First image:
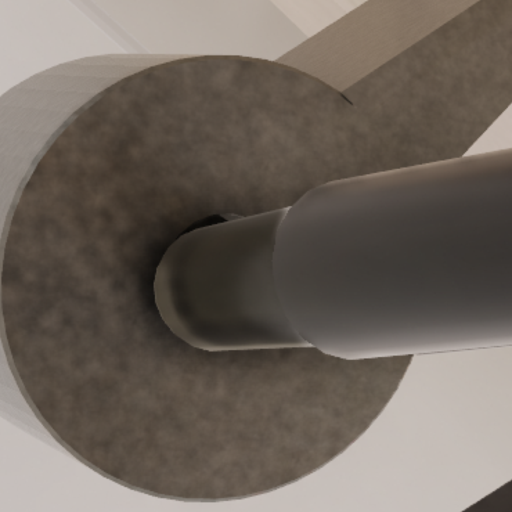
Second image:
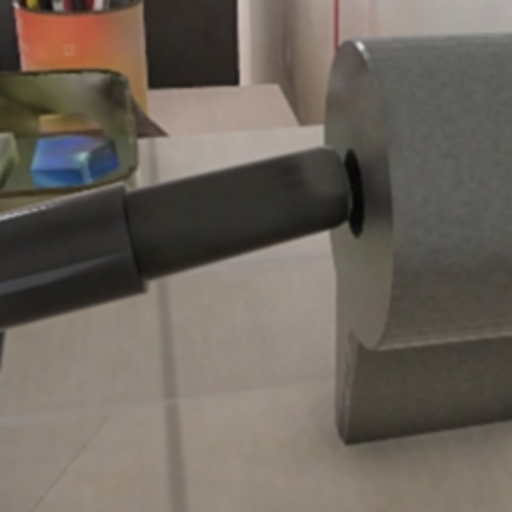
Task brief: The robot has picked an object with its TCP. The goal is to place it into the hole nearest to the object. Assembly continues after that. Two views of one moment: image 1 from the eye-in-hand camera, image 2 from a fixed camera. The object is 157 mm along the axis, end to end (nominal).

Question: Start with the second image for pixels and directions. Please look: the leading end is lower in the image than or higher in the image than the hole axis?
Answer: higher
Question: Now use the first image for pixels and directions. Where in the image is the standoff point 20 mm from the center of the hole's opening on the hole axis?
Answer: [297, 299]
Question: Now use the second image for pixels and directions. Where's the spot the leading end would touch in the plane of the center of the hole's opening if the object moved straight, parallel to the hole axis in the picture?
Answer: [356, 180]
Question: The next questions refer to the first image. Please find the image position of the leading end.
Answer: [200, 291]
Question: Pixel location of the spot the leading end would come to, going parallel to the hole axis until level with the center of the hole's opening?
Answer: [195, 290]
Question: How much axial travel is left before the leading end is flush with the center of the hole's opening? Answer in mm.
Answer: 1.5 mm
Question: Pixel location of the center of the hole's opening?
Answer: [227, 280]
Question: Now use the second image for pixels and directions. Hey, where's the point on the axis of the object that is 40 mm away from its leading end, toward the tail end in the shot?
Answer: [81, 250]
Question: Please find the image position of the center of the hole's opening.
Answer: [353, 193]
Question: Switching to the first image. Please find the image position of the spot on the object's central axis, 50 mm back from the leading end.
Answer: [455, 256]
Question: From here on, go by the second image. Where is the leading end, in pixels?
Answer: [346, 181]
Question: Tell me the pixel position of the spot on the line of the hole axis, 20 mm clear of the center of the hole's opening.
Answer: [223, 203]
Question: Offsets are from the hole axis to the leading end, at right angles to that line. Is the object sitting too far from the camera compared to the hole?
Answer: No
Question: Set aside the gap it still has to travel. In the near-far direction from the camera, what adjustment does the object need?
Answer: Move it farther from the camera.
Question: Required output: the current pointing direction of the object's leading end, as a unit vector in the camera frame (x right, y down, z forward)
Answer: [0.96, -0.25, 0.16]
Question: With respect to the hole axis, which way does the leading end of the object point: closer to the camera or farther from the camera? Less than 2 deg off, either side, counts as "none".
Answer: closer
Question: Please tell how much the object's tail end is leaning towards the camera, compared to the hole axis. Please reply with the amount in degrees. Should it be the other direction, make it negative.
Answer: -3.9
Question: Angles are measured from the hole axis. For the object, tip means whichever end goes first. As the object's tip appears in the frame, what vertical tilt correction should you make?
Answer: Tip tilted down
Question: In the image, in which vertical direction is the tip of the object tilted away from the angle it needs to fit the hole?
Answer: Up
